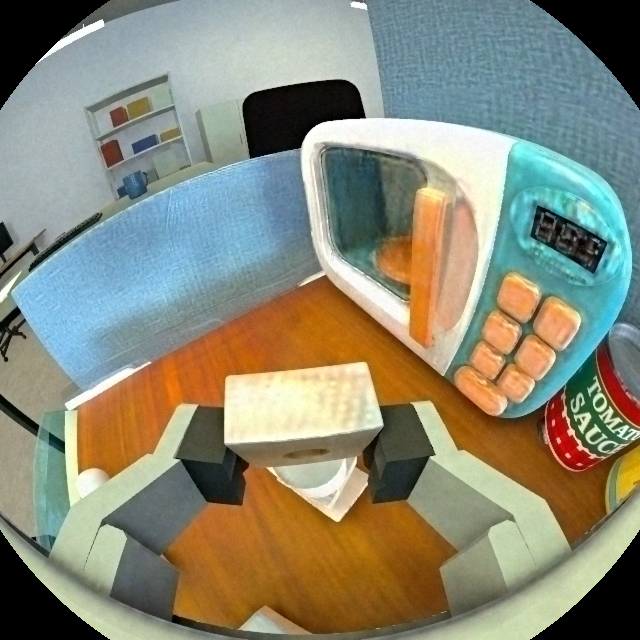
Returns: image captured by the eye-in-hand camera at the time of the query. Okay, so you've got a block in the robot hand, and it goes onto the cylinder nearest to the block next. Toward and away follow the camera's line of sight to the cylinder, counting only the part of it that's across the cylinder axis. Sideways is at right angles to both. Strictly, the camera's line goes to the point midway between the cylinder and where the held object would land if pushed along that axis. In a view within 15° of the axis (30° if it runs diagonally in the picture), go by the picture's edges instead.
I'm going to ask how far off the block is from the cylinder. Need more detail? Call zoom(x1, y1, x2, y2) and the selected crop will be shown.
zoom(180, 330, 390, 540)
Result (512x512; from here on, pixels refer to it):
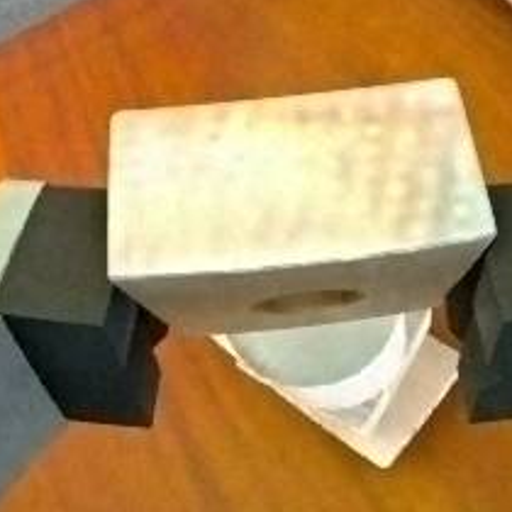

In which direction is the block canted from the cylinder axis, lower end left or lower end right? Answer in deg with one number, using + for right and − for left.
-5

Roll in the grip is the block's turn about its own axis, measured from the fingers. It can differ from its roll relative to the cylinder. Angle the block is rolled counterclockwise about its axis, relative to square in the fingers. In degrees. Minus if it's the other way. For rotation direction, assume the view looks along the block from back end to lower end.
6

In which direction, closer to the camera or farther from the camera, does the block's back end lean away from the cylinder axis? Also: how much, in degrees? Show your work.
Lower end at [303, 267]
20 mm back along its center line: [296, 213]
If it were straight, that would be at [266, 197]
The difference has a component of 26.7 px closer to the camera
At about 9.94 px/mm, that's 26.7 / 9.94 = 2.7 mm
Its back end leans asin(2.7 / 20) = 8° that way, so its lower end points farther from the camera
Final answer: Closer, 8°

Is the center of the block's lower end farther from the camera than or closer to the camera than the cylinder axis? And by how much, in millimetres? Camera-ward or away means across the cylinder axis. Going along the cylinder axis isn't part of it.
Closer, 5.3 mm

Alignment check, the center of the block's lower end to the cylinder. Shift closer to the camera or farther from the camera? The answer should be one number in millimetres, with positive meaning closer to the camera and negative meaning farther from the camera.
-5.3

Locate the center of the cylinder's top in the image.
[308, 300]

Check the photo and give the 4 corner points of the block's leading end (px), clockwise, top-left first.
[175, 221], [415, 195], [439, 307], [181, 337]

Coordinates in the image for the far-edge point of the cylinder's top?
[269, 229]

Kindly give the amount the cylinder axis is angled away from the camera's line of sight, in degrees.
18°

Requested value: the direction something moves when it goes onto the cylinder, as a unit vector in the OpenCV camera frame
[0.11, 0.70, 0.71]

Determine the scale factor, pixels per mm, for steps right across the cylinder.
6.3

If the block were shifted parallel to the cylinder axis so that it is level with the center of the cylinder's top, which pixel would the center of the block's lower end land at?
[333, 323]
